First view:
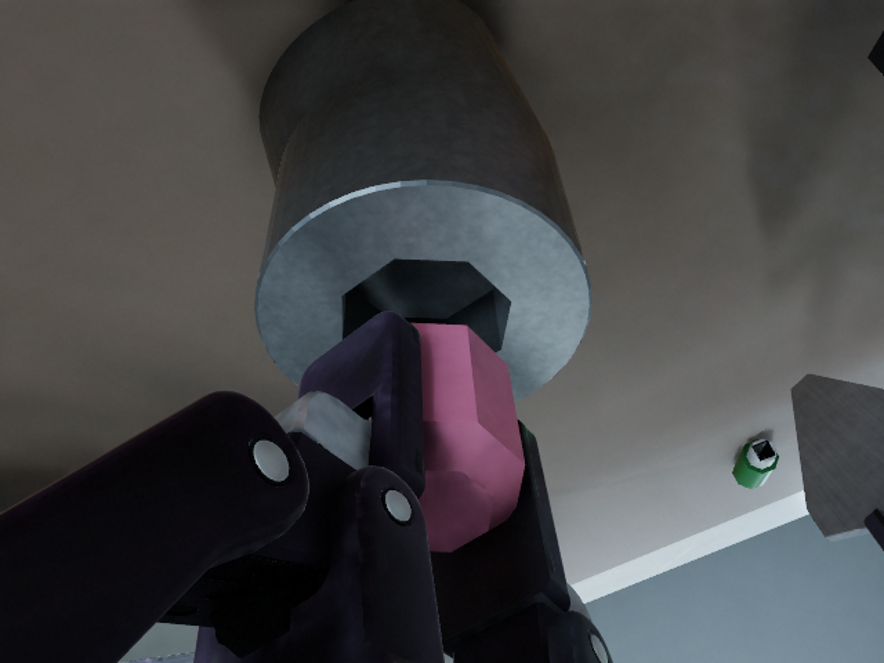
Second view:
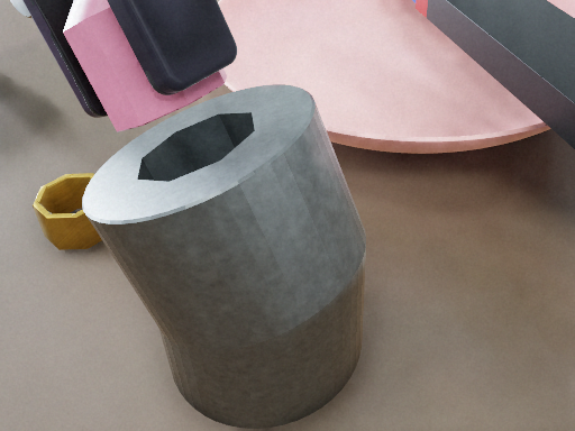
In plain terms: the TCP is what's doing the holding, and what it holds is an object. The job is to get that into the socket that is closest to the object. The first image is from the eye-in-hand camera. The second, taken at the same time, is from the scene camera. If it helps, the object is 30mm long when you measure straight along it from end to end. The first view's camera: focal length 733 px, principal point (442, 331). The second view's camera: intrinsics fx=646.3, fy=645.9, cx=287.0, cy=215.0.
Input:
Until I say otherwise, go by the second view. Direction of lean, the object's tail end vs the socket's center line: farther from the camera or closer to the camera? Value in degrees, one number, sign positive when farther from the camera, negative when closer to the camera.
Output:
9.9

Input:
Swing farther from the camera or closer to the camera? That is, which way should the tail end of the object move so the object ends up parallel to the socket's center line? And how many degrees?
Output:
9.9 degrees closer

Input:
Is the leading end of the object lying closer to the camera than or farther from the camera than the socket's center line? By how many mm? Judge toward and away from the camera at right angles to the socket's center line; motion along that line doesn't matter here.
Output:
3.2 mm closer
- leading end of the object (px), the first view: (427, 385)
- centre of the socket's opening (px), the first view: (425, 323)
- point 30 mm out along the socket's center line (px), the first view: (430, 452)
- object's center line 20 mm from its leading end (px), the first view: (430, 464)
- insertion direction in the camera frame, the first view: [-0.05, -0.71, 0.70]
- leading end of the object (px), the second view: (173, 104)
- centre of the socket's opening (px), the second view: (195, 145)
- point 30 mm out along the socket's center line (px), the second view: (140, 35)
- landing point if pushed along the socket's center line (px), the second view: (196, 149)
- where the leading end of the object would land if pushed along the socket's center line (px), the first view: (425, 335)

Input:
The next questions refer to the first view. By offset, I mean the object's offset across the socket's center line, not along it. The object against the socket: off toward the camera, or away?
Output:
away
